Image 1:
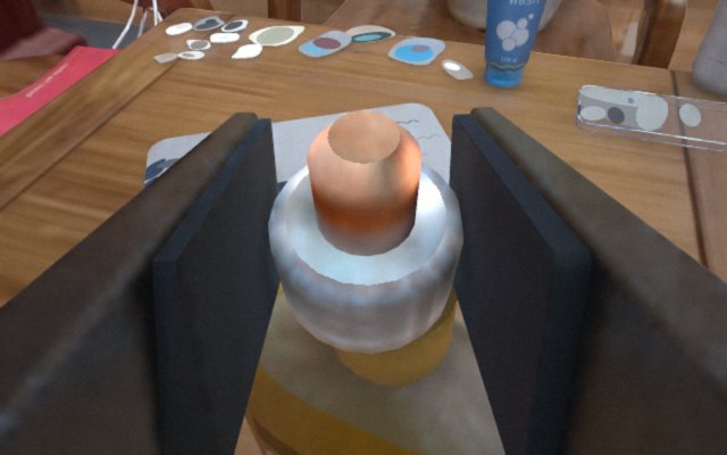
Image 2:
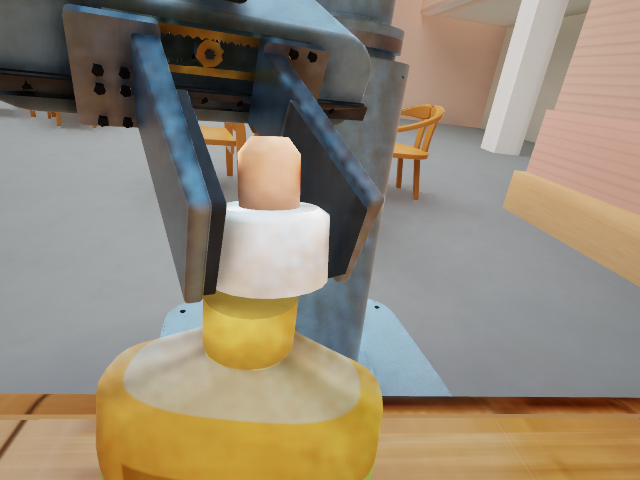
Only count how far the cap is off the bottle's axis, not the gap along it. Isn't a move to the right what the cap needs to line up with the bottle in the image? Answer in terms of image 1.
Yes

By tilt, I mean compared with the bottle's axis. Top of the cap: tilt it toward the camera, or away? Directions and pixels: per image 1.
Away
